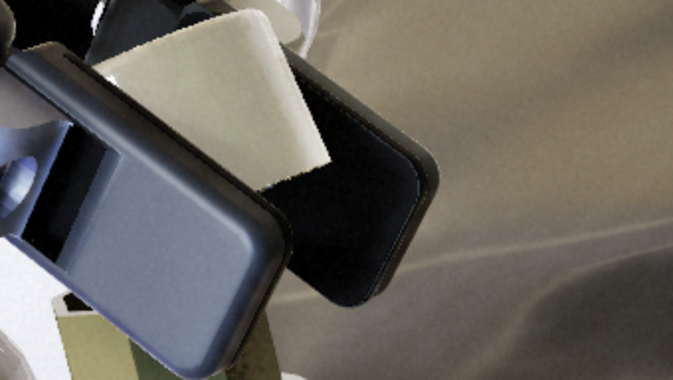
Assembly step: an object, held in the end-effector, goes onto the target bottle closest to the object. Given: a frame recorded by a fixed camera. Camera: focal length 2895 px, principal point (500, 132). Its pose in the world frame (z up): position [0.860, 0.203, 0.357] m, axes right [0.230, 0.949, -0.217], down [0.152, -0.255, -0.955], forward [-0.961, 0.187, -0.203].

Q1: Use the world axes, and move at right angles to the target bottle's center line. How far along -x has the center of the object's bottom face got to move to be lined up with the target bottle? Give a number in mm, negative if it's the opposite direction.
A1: 4.5
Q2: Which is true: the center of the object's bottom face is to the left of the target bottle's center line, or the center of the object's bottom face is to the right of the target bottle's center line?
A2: Right
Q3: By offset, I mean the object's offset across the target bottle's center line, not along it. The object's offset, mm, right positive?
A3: 8.6 mm
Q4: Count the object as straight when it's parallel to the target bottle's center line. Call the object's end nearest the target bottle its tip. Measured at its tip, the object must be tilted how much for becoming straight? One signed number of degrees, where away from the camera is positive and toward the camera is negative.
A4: +13°
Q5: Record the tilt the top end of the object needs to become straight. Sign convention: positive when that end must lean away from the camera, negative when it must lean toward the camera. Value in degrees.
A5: -13°
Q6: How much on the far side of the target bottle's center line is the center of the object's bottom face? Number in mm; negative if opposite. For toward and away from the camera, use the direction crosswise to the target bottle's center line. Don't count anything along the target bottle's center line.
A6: -3.9
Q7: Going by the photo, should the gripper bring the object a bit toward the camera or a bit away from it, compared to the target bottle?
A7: A bit away from the camera, 3.9 mm.
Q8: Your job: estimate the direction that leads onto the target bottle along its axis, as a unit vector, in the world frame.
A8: [0.00, 0.00, -1.00]
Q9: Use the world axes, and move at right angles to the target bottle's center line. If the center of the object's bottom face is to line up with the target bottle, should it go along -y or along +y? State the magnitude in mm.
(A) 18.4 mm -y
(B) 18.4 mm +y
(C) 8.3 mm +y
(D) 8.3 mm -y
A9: D
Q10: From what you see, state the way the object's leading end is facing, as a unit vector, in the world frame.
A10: [0.23, 0.13, -0.96]
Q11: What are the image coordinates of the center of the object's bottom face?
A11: (209, 212)
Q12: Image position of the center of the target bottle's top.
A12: (150, 280)
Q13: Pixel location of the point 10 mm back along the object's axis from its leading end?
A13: (175, 133)
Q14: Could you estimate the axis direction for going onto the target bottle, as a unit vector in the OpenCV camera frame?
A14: [0.22, 0.95, 0.20]
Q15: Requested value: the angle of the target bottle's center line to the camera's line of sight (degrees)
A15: 77
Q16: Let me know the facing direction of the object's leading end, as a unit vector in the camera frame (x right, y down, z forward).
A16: [0.39, 0.92, 0.00]
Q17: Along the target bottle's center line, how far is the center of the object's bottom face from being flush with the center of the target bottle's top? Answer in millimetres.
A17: 7.1 mm
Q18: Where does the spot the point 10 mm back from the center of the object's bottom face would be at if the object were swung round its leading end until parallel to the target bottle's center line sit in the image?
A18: (188, 130)
